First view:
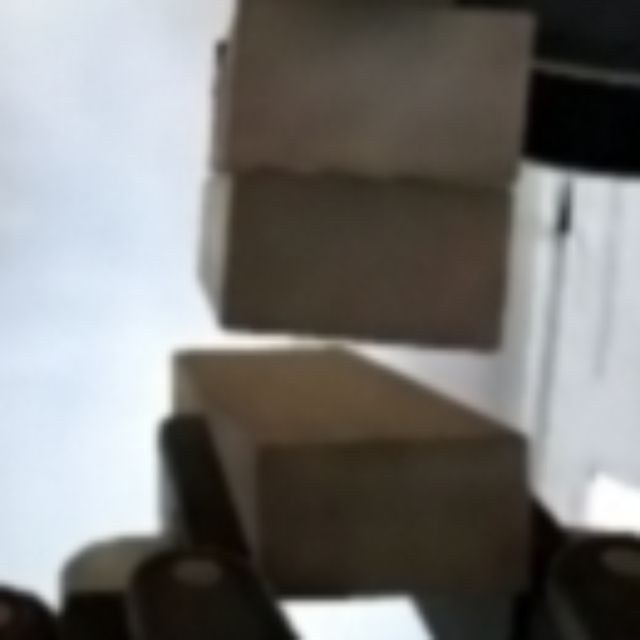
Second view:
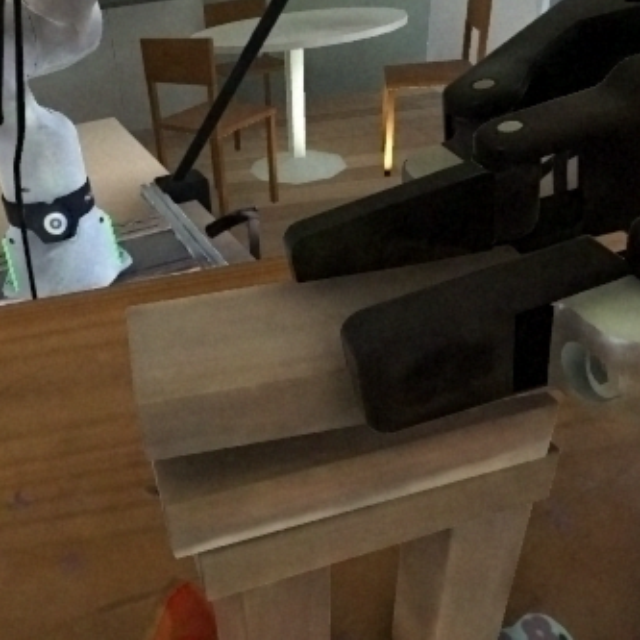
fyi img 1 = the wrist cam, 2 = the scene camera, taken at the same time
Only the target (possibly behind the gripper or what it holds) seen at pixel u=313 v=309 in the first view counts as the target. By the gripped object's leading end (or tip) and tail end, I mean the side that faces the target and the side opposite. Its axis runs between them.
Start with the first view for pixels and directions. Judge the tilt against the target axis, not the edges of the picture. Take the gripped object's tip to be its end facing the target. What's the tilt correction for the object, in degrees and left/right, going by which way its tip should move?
6.0° right
